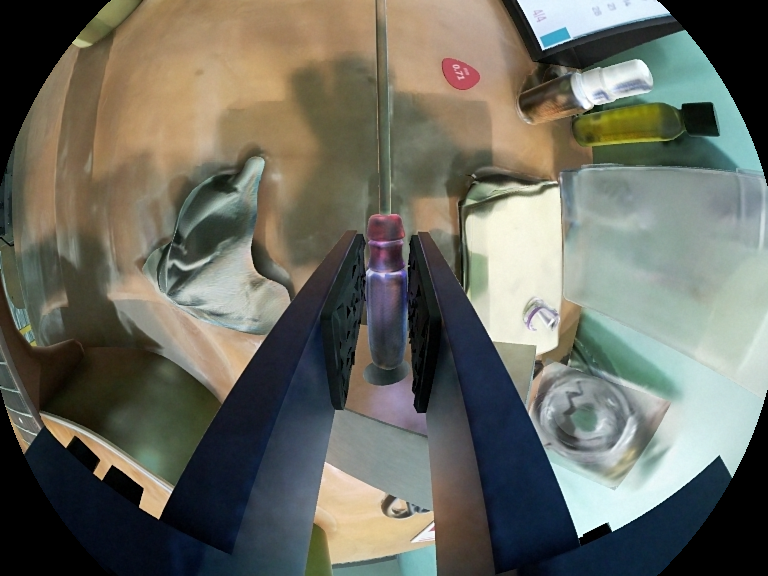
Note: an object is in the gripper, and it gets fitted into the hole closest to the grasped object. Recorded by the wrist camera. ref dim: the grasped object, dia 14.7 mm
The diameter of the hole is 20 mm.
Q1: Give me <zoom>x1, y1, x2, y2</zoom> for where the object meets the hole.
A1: <zoom>270, 210, 520, 460</zoom>
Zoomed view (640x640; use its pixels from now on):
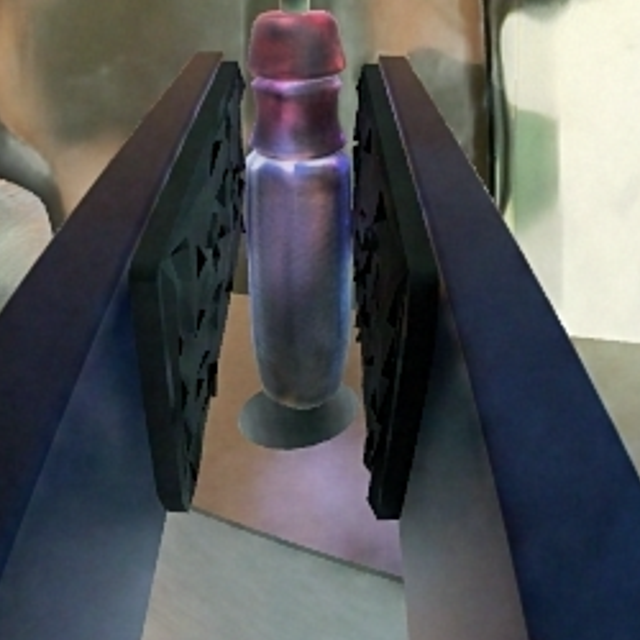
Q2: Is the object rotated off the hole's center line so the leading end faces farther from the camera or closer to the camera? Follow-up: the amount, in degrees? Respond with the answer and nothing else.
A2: 3° farther
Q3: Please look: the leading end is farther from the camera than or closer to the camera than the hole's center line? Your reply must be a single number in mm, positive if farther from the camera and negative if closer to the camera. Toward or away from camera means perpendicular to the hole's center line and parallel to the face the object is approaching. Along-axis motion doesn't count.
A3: -3
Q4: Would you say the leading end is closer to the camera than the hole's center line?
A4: Yes
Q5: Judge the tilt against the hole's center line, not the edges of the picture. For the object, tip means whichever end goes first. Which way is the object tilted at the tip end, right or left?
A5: Left
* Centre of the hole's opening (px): [298, 411]
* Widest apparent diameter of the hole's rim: 122 px
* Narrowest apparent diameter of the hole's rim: 69 px
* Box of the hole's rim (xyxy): [238, 377, 359, 449]
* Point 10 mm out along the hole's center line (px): [287, 360]
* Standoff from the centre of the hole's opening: 6 mm
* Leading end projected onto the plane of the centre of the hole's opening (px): [307, 418]
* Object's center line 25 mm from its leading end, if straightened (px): [273, 243]
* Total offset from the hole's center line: 3 mm
